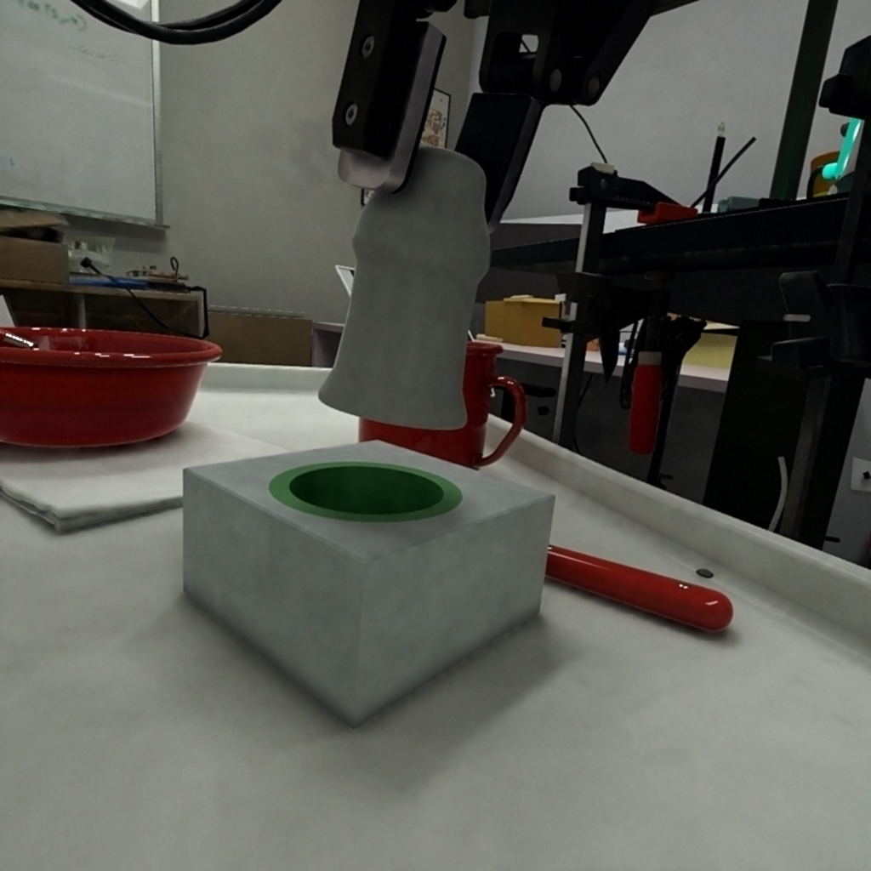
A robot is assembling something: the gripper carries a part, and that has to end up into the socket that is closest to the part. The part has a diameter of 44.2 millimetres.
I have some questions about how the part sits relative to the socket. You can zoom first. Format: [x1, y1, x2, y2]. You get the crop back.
[160, 110, 700, 650]
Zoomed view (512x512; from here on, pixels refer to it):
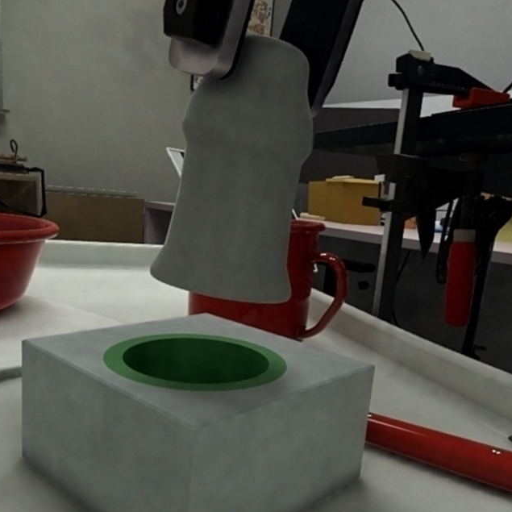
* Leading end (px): (220, 285)
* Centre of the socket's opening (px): (197, 357)
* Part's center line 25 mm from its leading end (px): (234, 206)
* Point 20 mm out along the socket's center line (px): (201, 298)
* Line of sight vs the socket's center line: 72°
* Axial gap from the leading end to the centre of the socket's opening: 24.9 mm
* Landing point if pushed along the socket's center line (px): (214, 361)
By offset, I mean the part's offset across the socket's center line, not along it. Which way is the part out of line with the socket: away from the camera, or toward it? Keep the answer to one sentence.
It is out of line toward the camera.
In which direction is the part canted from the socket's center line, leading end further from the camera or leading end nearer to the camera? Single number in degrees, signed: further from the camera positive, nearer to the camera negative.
-1
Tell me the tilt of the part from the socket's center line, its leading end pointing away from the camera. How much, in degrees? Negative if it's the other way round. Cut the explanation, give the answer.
-1
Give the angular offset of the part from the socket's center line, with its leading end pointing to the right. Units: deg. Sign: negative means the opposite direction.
-6
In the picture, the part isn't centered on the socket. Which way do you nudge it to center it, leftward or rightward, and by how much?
Leftward, 5.8 mm
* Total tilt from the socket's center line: 6°
